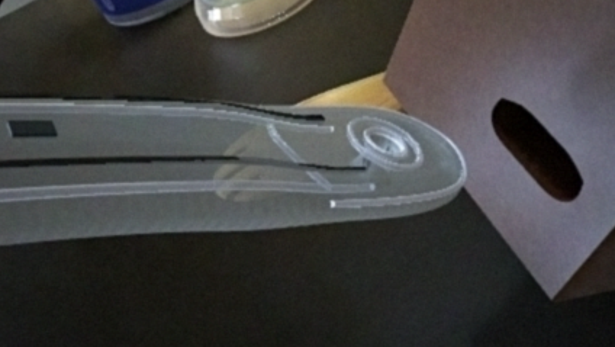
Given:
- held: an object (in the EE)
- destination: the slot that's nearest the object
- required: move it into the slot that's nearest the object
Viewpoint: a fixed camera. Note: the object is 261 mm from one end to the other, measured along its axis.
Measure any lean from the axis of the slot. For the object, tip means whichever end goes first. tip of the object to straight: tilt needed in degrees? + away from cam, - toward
-10°
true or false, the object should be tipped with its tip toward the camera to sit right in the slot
true
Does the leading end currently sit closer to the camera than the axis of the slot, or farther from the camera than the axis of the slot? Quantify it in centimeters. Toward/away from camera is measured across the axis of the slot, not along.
0.0 cm
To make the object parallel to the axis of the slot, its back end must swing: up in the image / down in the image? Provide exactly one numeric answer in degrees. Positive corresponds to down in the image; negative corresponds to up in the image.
-1
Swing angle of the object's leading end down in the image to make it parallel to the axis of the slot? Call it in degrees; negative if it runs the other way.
+1
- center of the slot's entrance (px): (533, 147)
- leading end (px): (448, 151)
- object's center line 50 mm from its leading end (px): (164, 169)
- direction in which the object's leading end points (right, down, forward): [0.79, -0.08, 0.60]
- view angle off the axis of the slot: 43 degrees
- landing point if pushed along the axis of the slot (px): (534, 147)
